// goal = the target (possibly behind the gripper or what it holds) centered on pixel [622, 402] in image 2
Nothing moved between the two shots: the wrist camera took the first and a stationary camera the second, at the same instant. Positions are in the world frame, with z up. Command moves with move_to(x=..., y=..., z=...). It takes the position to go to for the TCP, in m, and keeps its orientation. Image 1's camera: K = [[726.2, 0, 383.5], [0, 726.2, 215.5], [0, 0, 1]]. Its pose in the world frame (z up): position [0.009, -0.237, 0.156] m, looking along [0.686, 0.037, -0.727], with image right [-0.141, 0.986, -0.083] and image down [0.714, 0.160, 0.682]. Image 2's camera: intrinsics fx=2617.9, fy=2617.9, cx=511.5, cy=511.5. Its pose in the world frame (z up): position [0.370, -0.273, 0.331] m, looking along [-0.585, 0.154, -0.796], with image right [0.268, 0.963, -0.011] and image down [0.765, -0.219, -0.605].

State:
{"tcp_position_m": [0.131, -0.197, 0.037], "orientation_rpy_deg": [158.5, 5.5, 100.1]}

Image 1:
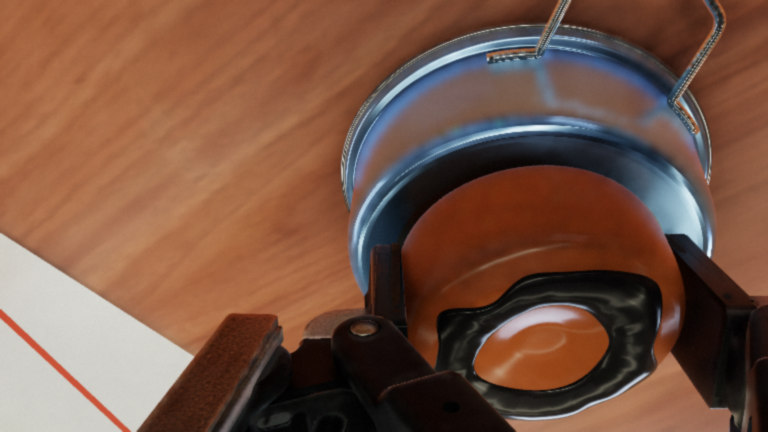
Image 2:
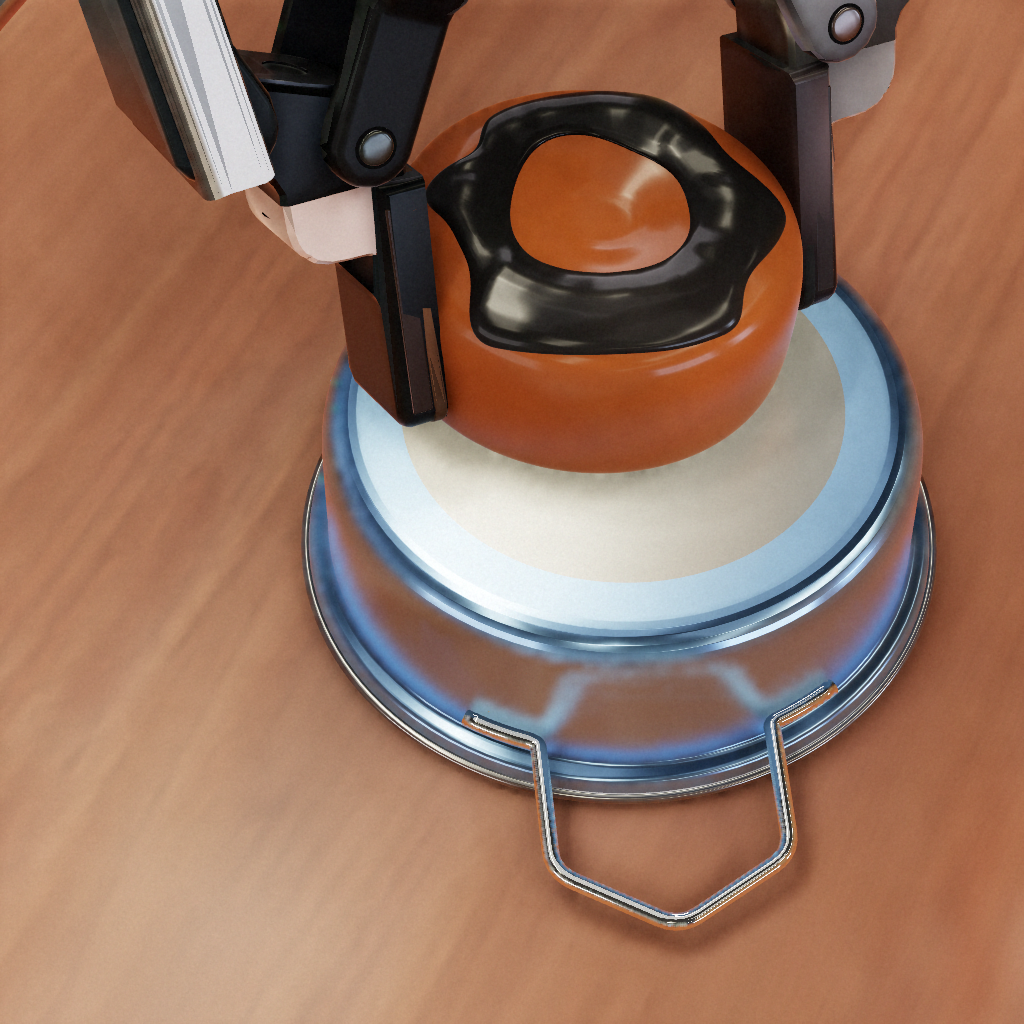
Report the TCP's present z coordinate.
0.037
